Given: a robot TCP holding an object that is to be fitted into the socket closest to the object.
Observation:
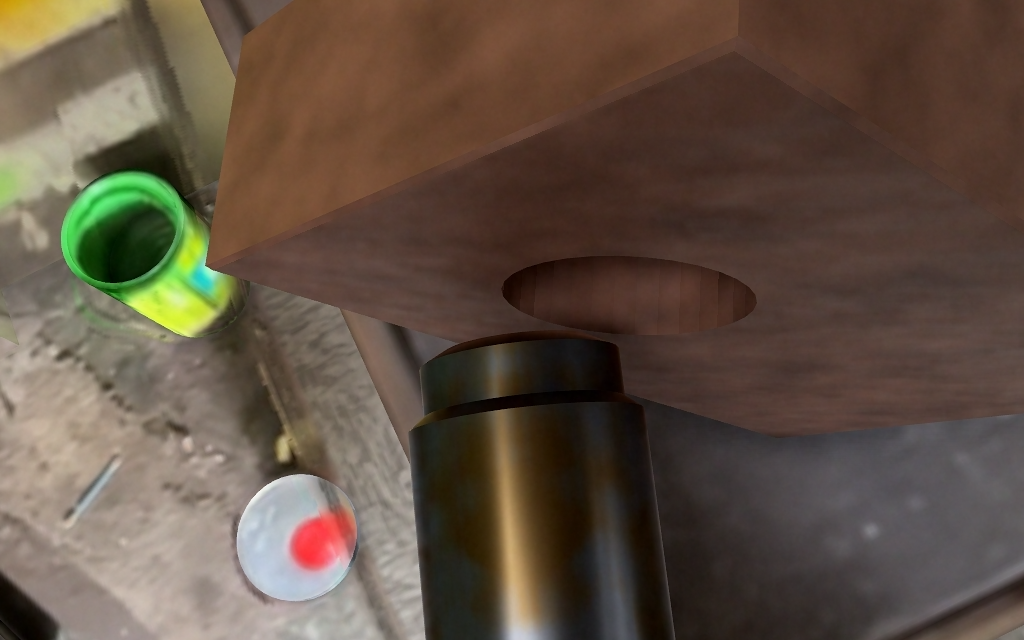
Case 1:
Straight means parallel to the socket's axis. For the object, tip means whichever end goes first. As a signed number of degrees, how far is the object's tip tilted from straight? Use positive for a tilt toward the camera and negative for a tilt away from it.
+5°

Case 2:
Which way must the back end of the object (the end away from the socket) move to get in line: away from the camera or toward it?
Toward it

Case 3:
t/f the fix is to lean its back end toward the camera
true

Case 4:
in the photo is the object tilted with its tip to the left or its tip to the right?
left

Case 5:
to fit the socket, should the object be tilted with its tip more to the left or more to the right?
right

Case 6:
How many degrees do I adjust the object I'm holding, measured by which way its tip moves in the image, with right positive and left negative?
11°

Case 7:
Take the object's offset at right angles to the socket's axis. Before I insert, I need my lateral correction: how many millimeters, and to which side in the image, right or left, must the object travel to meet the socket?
15.5 mm, right

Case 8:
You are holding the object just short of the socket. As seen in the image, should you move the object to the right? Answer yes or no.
Yes

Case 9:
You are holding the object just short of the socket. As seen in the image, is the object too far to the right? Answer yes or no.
No
